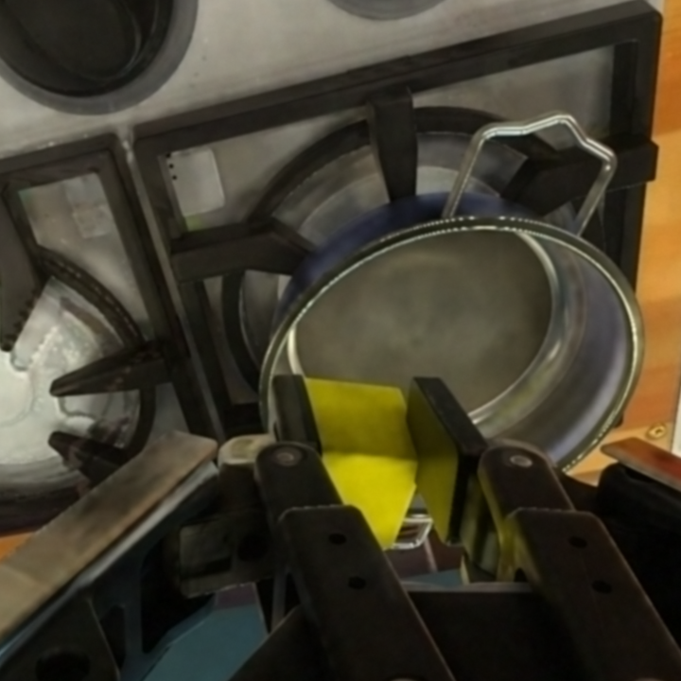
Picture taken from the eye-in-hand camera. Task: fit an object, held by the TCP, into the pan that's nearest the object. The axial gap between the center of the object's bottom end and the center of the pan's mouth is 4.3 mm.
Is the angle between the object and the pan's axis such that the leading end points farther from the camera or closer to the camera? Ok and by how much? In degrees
farther, 1°
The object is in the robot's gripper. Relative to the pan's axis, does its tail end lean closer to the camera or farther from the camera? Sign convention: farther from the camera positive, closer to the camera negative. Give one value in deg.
-1
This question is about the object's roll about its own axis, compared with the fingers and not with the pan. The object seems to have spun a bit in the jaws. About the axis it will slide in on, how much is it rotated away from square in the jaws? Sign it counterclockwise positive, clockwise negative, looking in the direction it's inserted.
-7°
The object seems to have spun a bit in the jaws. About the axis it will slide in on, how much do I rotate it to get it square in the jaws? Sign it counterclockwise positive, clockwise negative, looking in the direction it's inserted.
7°
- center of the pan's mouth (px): (447, 392)
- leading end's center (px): (332, 425)
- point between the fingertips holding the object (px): (354, 408)
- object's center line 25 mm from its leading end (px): (346, 492)
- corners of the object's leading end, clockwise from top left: (288, 374), (400, 386), (371, 471), (268, 461)
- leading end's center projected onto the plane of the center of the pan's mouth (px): (330, 415)
